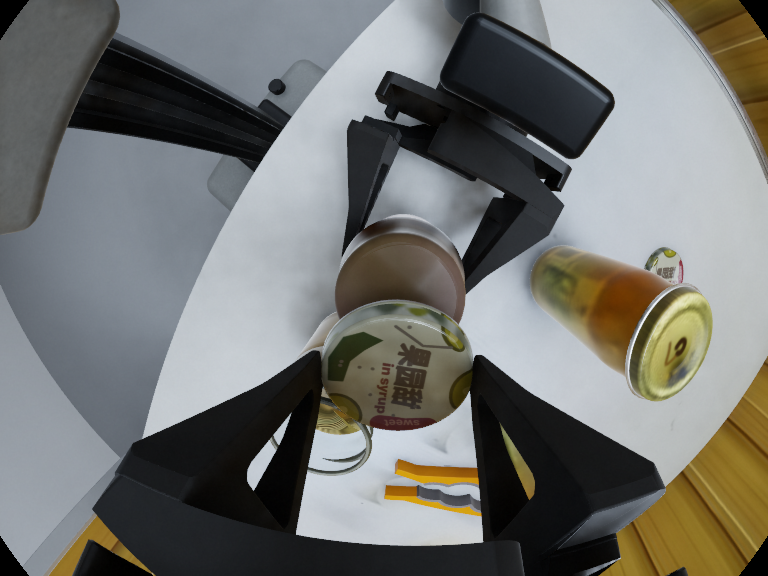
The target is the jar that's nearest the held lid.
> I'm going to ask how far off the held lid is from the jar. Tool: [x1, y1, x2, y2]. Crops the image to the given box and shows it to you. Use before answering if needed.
[240, 170, 550, 480]
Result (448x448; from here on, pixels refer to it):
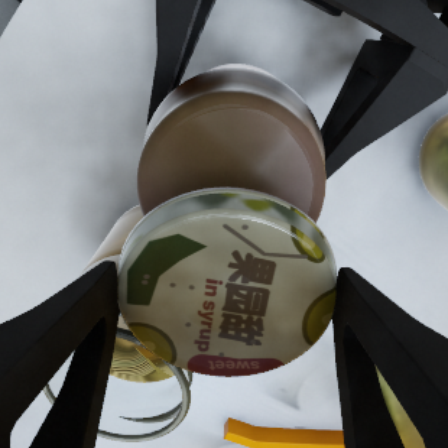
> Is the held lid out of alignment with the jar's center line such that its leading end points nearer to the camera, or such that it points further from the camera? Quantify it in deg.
nearer, 8.9 deg
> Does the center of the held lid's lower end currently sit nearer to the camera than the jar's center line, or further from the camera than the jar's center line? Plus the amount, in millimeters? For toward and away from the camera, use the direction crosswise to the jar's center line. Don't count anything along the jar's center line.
further, 23.2 mm
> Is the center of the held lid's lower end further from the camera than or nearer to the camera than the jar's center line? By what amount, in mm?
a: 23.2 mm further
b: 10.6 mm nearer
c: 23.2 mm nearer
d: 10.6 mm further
a
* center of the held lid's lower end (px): (227, 284)
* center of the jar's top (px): (230, 192)
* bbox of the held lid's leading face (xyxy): [120, 185, 335, 358]
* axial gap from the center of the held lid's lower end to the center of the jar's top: 8.4 mm
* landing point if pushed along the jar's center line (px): (228, 269)
